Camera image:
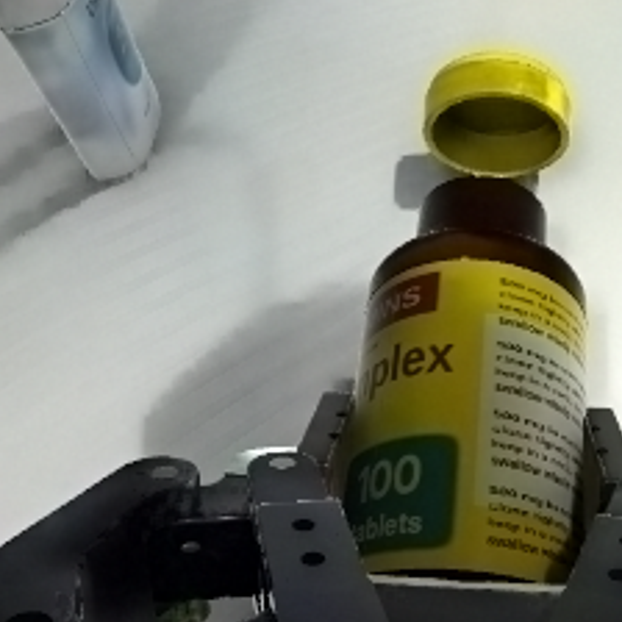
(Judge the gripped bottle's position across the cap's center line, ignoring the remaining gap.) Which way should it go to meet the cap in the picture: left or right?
Right

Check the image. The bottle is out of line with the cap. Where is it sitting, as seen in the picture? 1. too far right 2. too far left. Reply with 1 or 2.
2

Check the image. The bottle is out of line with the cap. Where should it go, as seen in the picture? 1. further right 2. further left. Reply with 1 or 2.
1

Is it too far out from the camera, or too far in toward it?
Too far in toward the camera, 9.6 mm.

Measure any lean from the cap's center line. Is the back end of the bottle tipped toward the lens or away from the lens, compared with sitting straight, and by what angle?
Toward the lens, 11.0°
